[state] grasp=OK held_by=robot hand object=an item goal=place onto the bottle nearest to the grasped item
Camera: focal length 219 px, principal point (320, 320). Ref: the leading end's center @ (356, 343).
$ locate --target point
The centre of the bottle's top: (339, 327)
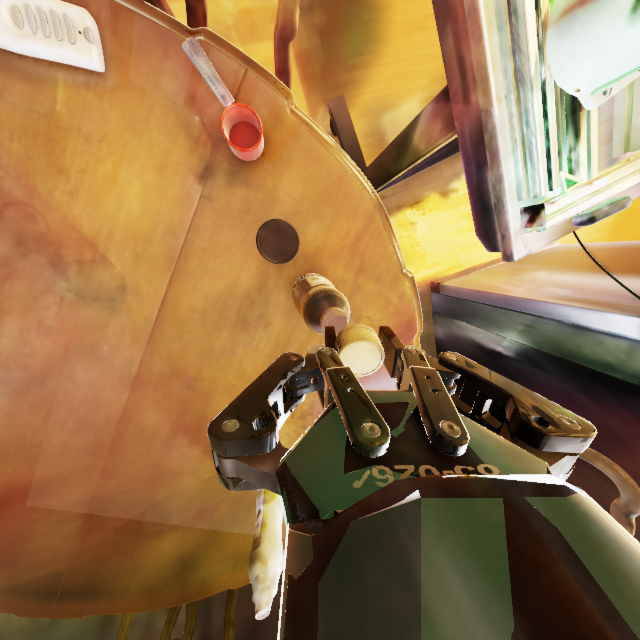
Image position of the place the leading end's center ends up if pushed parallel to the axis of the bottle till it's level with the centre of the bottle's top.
(343, 328)

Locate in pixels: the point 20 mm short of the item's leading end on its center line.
(361, 360)

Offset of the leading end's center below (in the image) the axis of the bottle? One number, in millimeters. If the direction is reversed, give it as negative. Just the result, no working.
+1

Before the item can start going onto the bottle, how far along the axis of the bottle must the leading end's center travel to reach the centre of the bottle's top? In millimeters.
35 mm

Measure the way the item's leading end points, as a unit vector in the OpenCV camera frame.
[-0.01, -0.47, 0.88]

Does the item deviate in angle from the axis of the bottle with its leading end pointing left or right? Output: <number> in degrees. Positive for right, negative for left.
+9

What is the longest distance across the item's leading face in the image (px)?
44 px

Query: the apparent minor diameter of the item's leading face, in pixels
36 px

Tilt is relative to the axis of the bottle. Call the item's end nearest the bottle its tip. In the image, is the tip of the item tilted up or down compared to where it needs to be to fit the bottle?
up

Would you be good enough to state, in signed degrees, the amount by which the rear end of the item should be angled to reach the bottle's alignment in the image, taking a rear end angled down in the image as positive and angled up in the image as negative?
-12°

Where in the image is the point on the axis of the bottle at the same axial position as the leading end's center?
(352, 342)

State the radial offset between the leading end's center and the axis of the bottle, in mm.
4 mm
